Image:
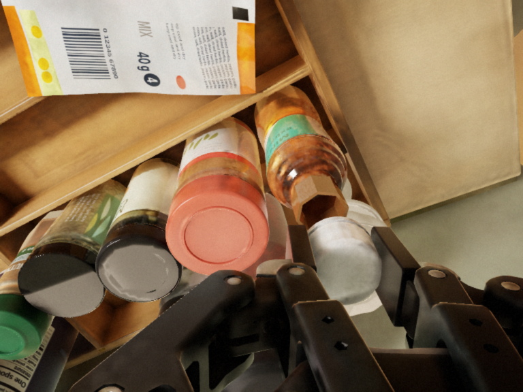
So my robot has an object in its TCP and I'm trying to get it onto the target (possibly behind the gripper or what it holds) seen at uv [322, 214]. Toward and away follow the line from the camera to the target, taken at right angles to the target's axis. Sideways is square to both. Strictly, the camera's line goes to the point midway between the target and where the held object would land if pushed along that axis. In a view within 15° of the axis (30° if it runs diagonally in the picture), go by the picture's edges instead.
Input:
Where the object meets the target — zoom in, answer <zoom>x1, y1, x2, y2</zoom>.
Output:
<zoom>250, 170, 420, 340</zoom>
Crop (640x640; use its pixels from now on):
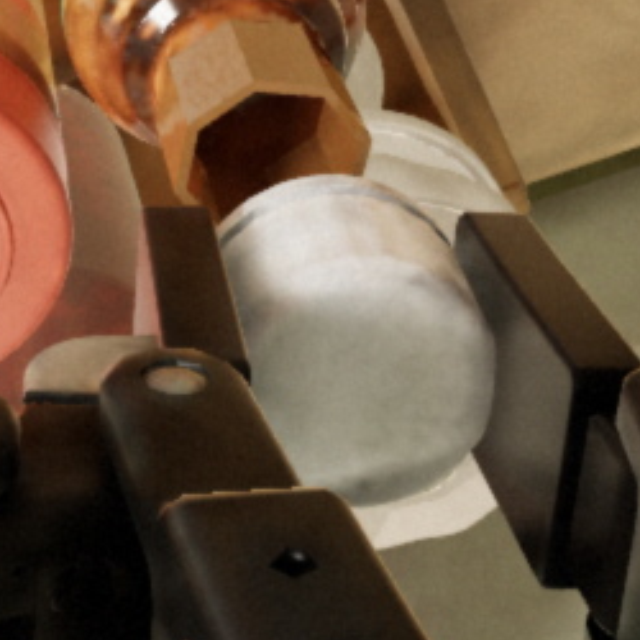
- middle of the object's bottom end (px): (323, 301)
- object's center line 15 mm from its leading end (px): (349, 365)
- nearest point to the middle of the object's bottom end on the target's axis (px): (314, 276)
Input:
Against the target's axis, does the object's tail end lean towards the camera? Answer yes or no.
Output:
yes
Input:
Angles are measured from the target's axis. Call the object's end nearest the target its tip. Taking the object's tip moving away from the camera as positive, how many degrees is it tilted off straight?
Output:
12°
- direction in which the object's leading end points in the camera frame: [0.00, -0.31, 0.95]
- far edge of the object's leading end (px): (366, 413)
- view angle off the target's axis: 34°
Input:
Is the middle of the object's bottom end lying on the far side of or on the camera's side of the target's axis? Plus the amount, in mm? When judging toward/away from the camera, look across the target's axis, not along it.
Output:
far side, 3.6 mm
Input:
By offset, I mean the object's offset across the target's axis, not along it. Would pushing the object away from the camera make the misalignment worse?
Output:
Yes
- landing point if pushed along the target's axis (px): (281, 189)
